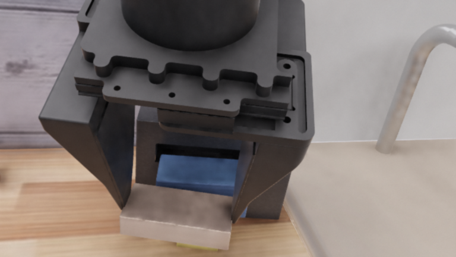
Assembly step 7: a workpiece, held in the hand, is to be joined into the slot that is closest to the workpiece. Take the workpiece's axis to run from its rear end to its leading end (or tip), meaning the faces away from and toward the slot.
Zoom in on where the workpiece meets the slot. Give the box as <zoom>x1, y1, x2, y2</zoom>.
<zoom>80, 47, 290, 257</zoom>
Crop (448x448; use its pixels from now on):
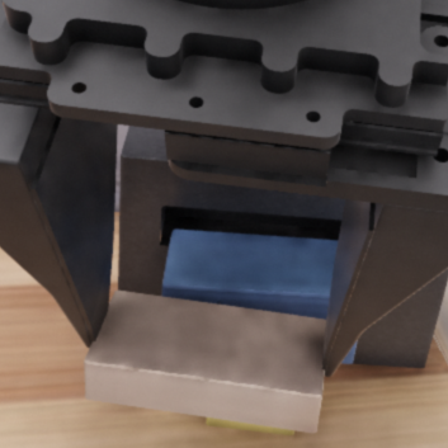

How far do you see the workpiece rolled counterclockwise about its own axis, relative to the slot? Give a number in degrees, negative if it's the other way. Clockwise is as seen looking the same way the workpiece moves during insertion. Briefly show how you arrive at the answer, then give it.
Across its leading end, its midline runs from (115, 307) to (327, 337)
Matched to the slot, that would run from (115, 305) to (327, 339)
So it's rolled about 1° counterclockwise
Answer: 1

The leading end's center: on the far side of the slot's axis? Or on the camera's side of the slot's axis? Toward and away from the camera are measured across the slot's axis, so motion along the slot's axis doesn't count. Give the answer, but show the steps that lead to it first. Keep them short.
Leading end at (221, 322), slot at (258, 233)
Gap along the axis ≈ 38.1 mm
Pushed straight in, it lands at (226, 242)
Its miss has a component of 9.6 px away from the camera
Scale that way ≈ 2.61 px/mm
Offset = 9.6 / 2.61 = 3.7 mm
Answer: Far side

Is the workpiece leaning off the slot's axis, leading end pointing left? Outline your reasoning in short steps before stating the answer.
Leading end at (221, 322)
20 mm back along its center line: (207, 374)
If it were straight, that would be at (217, 373)
The difference has a component of 10.2 px left
At about 3.92 px/mm, that's 10.2 / 3.92 = 2.6 mm
Its rear end leans asin(2.6 / 20) = 7° that way, so its leading end points right
Answer: No
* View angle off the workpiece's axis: 43°
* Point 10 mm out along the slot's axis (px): (258, 252)
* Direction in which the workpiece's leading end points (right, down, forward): [0.08, -0.52, 0.85]
